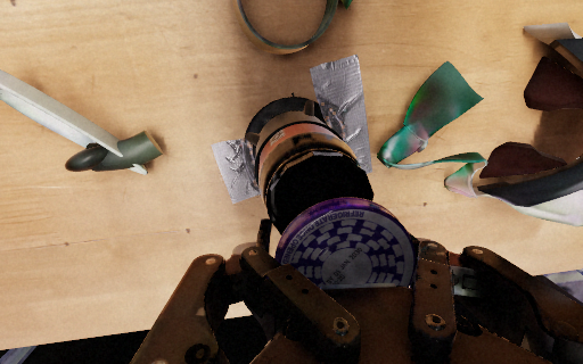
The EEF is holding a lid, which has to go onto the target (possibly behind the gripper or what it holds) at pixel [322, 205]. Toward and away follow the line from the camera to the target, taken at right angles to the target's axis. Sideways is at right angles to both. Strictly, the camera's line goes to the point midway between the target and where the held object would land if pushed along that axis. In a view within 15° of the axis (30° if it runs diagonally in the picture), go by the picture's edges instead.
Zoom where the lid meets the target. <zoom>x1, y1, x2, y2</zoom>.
<zoom>160, 64, 460, 364</zoom>
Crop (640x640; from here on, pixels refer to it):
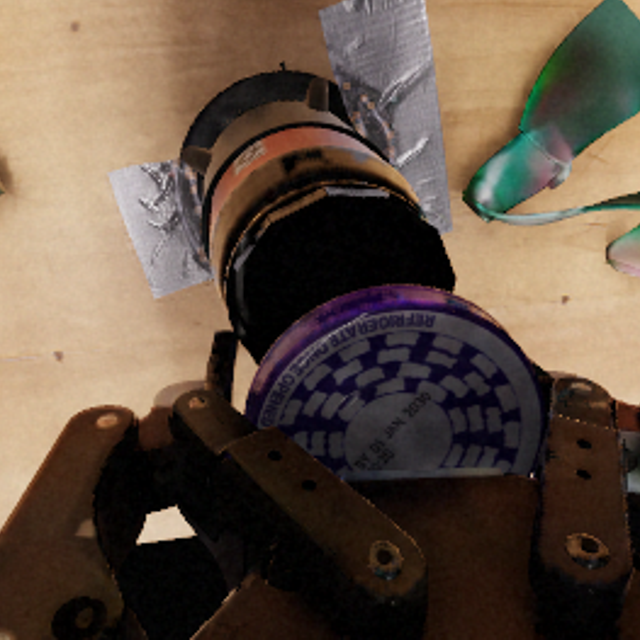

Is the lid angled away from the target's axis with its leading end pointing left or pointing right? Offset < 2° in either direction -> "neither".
neither

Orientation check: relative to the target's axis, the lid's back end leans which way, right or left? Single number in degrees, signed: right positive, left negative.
0.0

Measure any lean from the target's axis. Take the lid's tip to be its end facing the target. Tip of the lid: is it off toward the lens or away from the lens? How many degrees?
Away from the lens, 6.3°

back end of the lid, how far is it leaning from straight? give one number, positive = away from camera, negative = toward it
-6.3°

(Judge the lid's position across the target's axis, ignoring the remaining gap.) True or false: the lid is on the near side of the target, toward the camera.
False

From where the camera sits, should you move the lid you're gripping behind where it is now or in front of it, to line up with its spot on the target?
In front

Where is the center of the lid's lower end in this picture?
(388,419)

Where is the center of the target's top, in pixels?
(345,303)

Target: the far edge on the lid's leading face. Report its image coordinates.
(436,523)

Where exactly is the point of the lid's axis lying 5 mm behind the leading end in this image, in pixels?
(394,432)

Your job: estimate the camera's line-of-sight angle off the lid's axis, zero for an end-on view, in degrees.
36.8

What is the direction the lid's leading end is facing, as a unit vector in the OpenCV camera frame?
[-0.06, -0.27, 0.96]

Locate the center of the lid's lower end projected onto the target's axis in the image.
(370,354)
